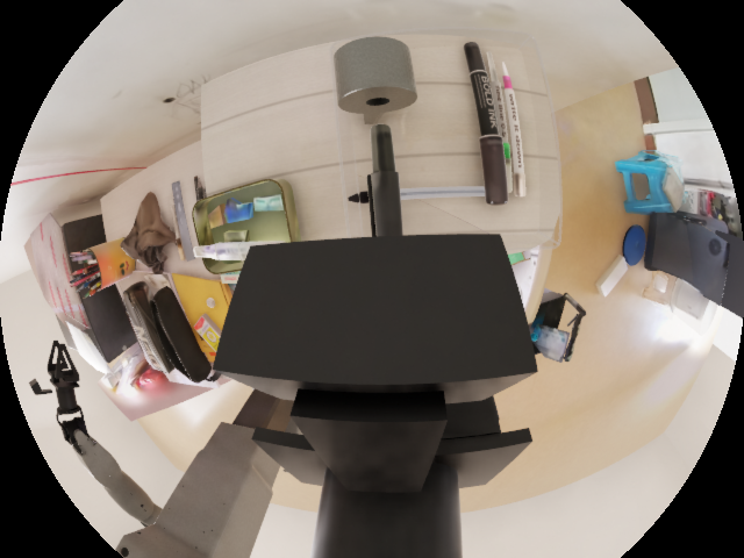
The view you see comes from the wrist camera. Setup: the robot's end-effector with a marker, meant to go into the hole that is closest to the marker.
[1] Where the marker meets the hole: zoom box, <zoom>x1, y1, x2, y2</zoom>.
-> <zoom>330, 90, 450, 210</zoom>
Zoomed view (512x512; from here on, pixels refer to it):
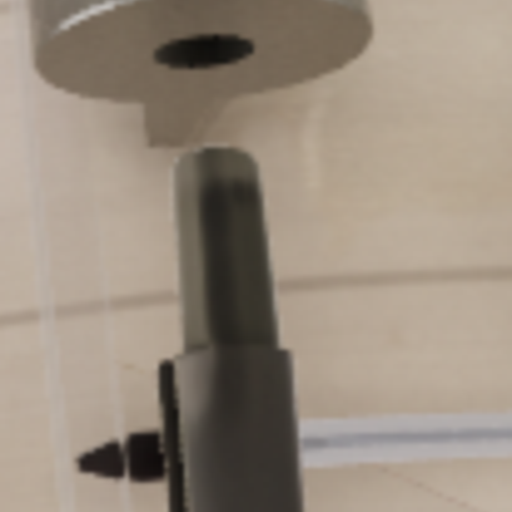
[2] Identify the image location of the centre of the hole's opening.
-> (203, 52)
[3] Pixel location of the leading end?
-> (213, 154)
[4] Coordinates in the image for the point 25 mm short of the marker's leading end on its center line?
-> (228, 310)
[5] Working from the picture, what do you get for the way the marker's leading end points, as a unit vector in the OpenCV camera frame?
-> [-0.08, -0.97, -0.21]
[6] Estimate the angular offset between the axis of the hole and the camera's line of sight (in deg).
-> 69
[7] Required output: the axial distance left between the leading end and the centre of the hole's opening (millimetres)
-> 14.3
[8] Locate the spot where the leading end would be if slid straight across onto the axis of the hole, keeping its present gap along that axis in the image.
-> (214, 141)
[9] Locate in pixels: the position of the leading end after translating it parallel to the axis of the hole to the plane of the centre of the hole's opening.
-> (202, 68)
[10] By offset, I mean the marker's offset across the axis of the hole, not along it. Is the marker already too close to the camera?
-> No
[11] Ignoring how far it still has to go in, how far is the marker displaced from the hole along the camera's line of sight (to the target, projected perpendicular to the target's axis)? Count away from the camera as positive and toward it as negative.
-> +7.1 mm
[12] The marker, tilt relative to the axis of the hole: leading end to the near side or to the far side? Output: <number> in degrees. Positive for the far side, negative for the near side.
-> +6
